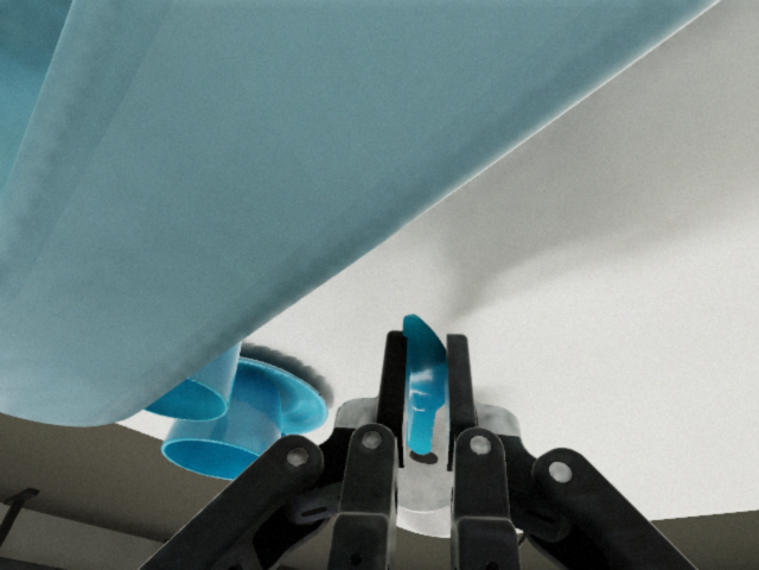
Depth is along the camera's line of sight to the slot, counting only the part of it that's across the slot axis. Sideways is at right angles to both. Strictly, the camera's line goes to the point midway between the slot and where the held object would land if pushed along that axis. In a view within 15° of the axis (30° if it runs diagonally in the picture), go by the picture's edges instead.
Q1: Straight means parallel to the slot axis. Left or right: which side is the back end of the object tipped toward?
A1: Right
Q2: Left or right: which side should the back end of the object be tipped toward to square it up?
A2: Left
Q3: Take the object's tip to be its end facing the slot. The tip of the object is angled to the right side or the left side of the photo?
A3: It is angled to the left side.
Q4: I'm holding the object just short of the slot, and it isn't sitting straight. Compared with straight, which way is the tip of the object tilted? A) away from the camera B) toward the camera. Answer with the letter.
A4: A
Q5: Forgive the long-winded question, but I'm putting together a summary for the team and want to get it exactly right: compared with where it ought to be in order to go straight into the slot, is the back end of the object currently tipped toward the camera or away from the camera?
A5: Toward
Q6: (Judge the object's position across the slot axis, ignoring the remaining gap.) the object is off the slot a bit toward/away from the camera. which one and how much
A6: toward, 3.0 mm
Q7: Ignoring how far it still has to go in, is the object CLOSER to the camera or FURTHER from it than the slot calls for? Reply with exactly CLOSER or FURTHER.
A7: CLOSER
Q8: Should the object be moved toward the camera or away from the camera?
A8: away from the camera
